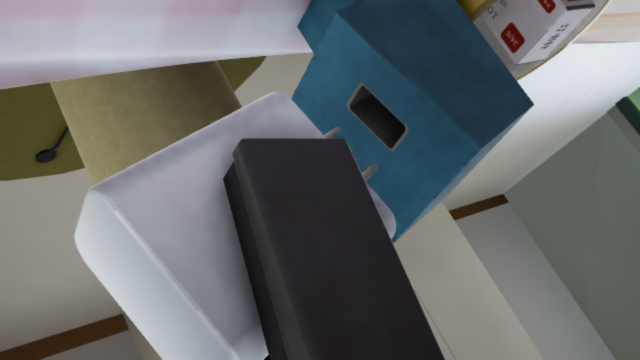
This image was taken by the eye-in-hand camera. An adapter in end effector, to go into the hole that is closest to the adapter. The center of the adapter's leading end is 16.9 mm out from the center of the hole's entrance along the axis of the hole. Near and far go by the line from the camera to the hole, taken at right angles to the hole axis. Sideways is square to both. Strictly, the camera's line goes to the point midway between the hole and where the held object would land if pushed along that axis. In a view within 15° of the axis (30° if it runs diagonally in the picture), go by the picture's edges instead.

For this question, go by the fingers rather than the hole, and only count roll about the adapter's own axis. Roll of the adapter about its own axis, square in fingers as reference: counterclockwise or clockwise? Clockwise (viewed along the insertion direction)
Counterclockwise

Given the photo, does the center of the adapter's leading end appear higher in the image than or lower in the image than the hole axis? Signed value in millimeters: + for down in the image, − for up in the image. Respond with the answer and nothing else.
4.7

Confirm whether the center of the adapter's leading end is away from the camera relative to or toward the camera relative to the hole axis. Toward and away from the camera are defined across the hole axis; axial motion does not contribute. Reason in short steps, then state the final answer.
Leading end at (353, 153), hole at (376, 117)
Gap along the axis ≈ 16.9 mm
Pushed straight in, it lands at (390, 129)
Its miss has a component of 5.4 px toward the camera
Scale that way ≈ 2.83 px/mm
Offset = 5.4 / 2.83 = 1.9 mm
Answer: Toward

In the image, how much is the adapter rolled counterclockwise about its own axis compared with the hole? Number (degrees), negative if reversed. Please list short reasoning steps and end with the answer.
Across its leading end, its midline runs from (333, 132) to (373, 173)
Matched to the hole, that would run from (333, 133) to (374, 173)
So it's rolled about 1° clockwise
Answer: -1

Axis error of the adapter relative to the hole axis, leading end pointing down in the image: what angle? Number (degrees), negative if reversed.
-1

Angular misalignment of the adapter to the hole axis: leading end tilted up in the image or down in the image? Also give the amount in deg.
Up, 1 degree

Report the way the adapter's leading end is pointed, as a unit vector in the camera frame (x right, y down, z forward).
[0.62, -0.43, 0.66]

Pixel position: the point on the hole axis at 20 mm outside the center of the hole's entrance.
(331, 144)
